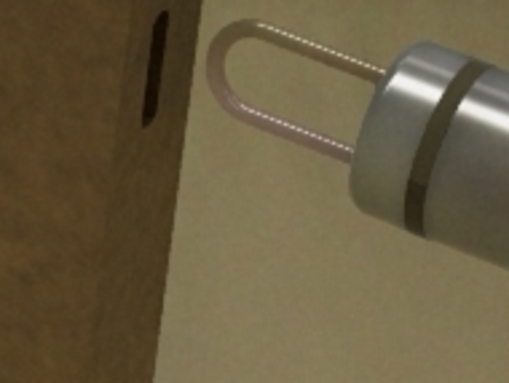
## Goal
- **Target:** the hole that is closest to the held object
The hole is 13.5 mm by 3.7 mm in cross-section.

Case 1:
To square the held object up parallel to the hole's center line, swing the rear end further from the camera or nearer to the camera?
nearer

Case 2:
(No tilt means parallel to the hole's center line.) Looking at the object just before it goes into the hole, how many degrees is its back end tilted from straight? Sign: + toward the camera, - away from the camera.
-3°

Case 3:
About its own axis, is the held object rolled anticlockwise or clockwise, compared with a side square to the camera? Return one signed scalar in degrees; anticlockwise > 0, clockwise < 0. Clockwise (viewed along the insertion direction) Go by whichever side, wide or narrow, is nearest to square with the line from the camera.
28

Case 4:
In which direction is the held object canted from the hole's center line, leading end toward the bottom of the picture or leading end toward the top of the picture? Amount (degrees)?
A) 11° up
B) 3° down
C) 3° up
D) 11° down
C

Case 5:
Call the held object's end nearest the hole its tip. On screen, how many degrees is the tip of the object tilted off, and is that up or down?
3°, up

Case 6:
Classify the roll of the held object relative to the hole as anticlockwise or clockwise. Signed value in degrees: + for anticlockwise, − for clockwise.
-1

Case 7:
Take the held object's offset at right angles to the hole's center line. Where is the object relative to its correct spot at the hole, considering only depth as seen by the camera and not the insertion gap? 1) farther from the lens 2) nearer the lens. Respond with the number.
2

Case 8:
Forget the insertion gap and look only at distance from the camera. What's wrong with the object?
Too close to the camera.
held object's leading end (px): [207, 53]
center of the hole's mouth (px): [154, 69]
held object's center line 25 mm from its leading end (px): [422, 137]
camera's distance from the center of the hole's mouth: 65.4 cm
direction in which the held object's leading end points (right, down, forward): [-0.88, -0.37, 0.29]
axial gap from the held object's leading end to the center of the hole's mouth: 6.2 mm
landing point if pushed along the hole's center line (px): [154, 36]
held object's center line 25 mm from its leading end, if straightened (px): [423, 123]
